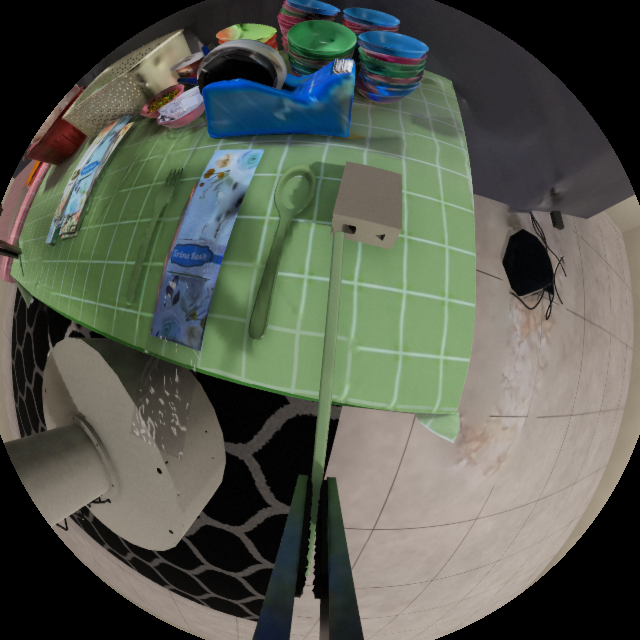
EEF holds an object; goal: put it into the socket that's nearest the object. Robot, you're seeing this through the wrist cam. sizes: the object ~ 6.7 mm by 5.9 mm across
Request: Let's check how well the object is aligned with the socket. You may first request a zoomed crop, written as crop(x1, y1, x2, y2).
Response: crop(290, 180, 390, 280)
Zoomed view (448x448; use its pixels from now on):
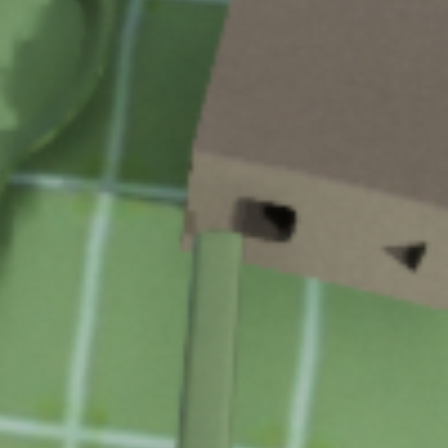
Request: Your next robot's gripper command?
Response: Tilt the object's rear end 6° left and 4° to the far side, pivoting on its leading end. Turn it 8° clockwise, as seen from its rear end. Shift the object 5.3 mm right and 3.5 mm to the far side. Then push it straight in.
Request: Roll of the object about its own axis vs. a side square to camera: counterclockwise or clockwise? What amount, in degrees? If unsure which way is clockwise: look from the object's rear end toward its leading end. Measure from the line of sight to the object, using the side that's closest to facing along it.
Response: Can't tell exactly from this view: probably between 6° clockwise and 30° counterclockwise. I'd look again from closer, or from another side.
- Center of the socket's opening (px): (262, 220)
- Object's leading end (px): (219, 241)
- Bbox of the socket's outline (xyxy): [229, 198, 296, 242]
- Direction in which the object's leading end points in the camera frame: [0.10, -0.93, 0.36]
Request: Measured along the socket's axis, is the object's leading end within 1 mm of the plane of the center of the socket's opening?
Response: No
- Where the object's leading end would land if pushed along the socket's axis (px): (229, 197)
